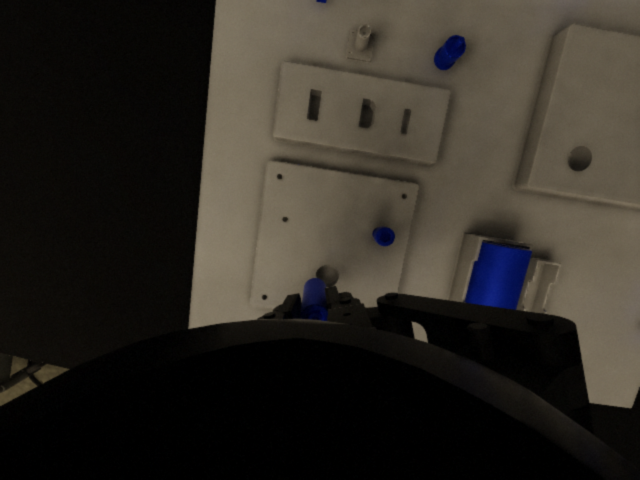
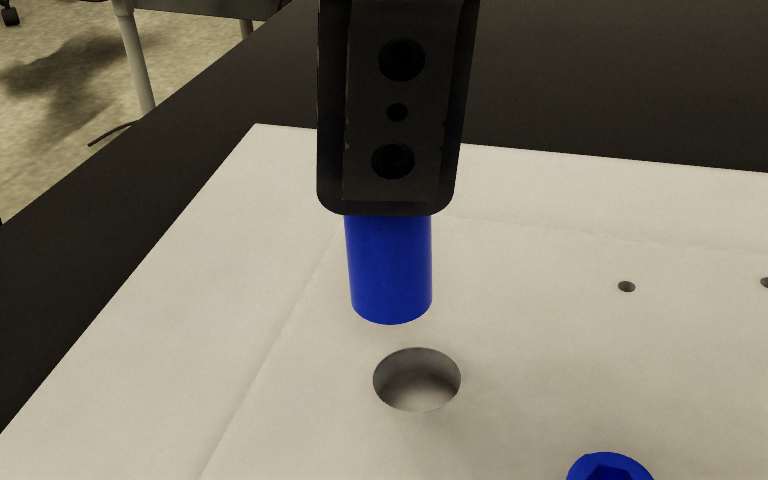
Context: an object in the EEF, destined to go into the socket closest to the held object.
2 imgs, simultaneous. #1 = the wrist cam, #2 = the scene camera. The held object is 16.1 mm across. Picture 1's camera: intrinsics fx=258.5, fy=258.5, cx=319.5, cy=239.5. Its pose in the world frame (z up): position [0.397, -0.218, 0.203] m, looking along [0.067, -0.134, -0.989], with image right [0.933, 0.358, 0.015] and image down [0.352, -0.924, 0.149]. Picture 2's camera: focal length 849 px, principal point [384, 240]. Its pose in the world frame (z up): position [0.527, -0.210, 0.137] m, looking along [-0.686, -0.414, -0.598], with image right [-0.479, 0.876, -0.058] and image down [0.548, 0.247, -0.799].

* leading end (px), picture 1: [315, 288]
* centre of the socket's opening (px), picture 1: [327, 276]
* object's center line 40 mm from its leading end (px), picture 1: [315, 312]
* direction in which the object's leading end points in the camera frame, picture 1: [-0.02, -0.14, 0.99]
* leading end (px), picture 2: [391, 298]
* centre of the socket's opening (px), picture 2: [416, 377]
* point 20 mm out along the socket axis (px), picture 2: [412, 301]
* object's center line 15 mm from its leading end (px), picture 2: [388, 238]
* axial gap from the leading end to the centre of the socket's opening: 12 mm
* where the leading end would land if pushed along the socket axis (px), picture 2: [394, 344]
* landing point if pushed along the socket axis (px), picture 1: [315, 283]
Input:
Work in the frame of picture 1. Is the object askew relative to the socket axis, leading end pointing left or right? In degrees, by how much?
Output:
0 degrees
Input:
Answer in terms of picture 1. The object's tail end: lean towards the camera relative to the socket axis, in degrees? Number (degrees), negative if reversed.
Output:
+1
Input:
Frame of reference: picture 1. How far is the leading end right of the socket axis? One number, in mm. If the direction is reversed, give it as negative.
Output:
-9
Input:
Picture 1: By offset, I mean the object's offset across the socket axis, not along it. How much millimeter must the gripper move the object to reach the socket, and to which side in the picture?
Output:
9 mm to the right
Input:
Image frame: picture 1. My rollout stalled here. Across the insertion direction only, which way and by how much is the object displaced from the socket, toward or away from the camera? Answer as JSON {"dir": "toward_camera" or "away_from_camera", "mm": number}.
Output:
{"dir": "away_from_camera", "mm": 5}
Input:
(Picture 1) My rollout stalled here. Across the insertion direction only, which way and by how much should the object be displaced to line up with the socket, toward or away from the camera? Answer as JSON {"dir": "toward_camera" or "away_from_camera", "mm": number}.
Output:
{"dir": "toward_camera", "mm": 5}
